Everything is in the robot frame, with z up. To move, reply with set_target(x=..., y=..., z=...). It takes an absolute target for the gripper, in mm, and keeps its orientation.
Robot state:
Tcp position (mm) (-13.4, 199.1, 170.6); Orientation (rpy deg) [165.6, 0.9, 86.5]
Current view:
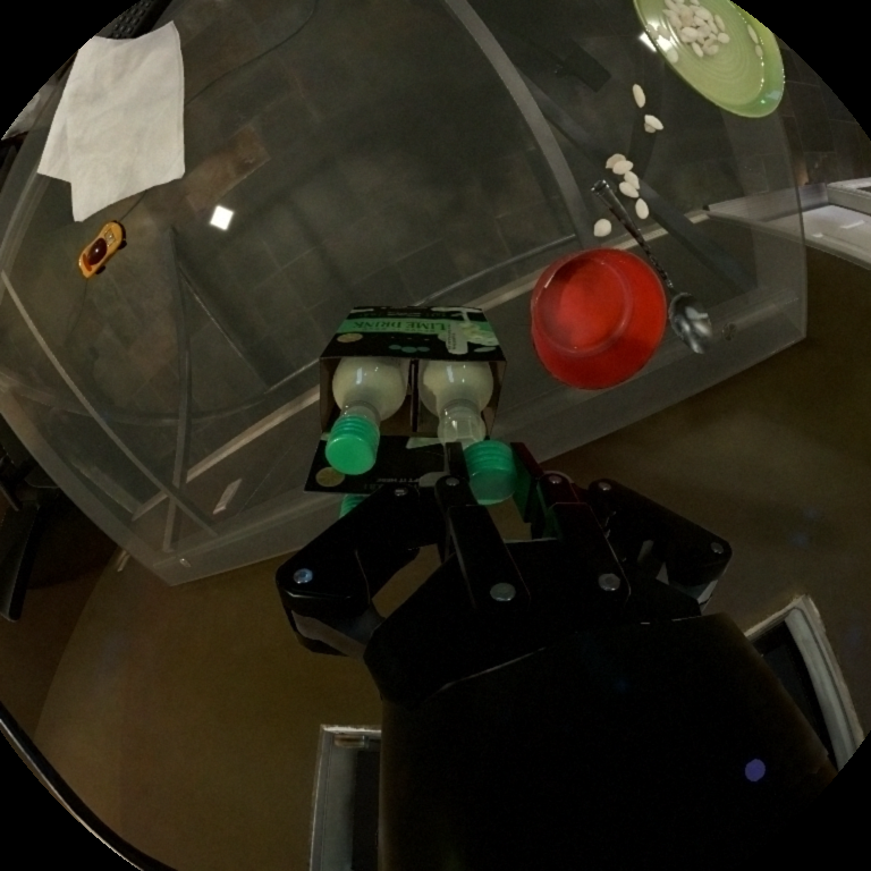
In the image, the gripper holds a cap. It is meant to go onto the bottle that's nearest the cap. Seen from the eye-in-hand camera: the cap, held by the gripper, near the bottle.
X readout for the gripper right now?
-13.4 mm
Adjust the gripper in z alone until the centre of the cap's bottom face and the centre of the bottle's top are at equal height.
set_target(x=-13.4, y=199.1, z=162.1)
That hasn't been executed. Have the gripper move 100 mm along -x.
set_target(x=-113.4, y=199.1, z=170.6)
